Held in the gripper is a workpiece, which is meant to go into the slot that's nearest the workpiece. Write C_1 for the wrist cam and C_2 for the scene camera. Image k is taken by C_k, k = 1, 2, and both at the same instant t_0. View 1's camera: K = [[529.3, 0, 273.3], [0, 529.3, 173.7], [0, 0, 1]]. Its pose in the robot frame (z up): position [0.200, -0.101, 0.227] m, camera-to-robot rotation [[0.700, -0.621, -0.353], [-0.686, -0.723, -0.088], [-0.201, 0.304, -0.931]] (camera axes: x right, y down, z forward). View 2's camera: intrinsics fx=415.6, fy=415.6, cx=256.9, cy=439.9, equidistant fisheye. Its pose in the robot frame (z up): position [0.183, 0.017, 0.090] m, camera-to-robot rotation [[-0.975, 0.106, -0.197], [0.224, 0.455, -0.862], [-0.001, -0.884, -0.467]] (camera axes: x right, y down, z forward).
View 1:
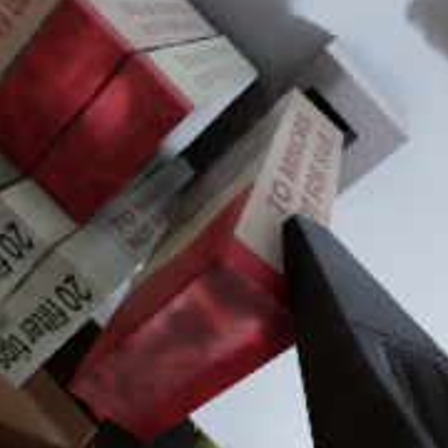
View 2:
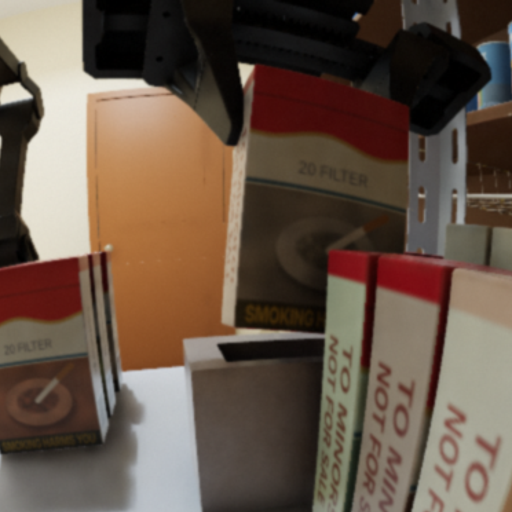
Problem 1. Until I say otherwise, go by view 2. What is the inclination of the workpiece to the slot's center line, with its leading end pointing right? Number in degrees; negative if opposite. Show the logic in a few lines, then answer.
Leading end at (308, 331)
50 mm back along its center line: (319, 187)
If it were straight, that would be at (312, 181)
The difference has a component of 8.2 px right
At about 3.11 px/mm, that's 8.2 / 3.11 = 2.6 mm
Its back end leans asin(2.6 / 50) = 3° that way, so its leading end points left
Answer: -3
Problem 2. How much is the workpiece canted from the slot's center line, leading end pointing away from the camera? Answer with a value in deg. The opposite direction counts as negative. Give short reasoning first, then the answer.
If it were straight, the workpiece would be seen about 77° from end-on
It's seen about 88° from end-on
Its back end leans 88 - 77 = 11° farther from the camera, so its leading end points closer to the camera
Answer: -11
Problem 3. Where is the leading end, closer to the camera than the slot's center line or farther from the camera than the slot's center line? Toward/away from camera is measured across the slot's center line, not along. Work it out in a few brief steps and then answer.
View 2: leading end at (308, 331), slot at (302, 347)
View 1: leading end at (262, 162), slot at (276, 164)
Let g be the gap along the axis, d the offset away from view 2's camera, and s the offset to the right in view 2
s ≈ 2.0 mm
In view 2 it looks 5.4 mm out along the axis: 0.97 g + 0.26 d = 5.4
In view 1 it looks -4.0 mm across the axis (right is positive): 0.84 d - 0.54 s = -4.0
Solving: g = 6.5 mm, d = -3.5 mm
Answer: closer
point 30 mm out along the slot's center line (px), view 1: (256, 193)
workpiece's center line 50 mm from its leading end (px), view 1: (225, 250)
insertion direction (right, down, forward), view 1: [0.20, -0.30, 0.93]
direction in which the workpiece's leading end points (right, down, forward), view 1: [0.17, -0.47, 0.86]
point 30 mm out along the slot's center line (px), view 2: (304, 260)
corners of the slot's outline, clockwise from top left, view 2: (216, 343), (360, 337), (390, 353), (226, 362)
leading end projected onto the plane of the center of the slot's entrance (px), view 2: (308, 350)
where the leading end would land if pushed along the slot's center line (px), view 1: (266, 157)
